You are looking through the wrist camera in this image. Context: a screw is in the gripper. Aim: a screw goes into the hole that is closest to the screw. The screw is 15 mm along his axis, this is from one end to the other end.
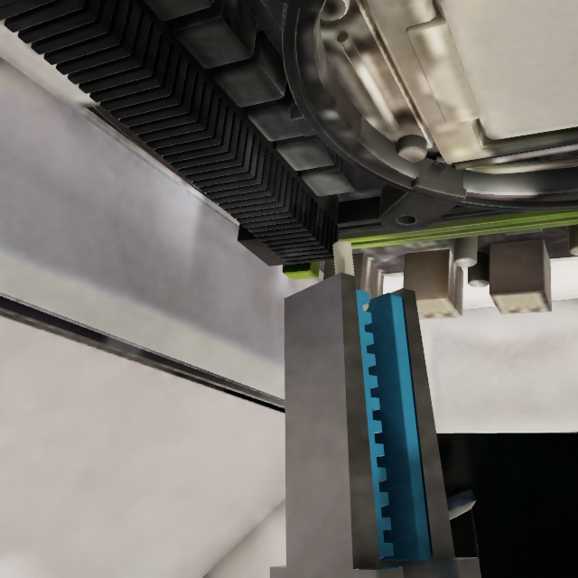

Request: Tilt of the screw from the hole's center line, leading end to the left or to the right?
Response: Left
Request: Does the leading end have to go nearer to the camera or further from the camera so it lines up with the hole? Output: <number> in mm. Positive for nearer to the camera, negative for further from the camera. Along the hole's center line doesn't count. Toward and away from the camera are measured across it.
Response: -8.5
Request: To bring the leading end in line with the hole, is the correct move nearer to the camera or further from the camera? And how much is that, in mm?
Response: 8.5 mm further
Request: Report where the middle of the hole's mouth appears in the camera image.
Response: [406, 220]
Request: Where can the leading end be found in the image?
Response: [341, 243]
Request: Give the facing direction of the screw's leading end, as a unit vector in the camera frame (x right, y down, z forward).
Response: [-0.06, -0.94, 0.35]
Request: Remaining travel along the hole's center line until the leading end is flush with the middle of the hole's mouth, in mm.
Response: 10.0 mm
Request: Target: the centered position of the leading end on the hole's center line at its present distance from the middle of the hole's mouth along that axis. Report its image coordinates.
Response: [404, 262]
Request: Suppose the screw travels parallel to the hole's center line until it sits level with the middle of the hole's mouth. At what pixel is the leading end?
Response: [345, 200]
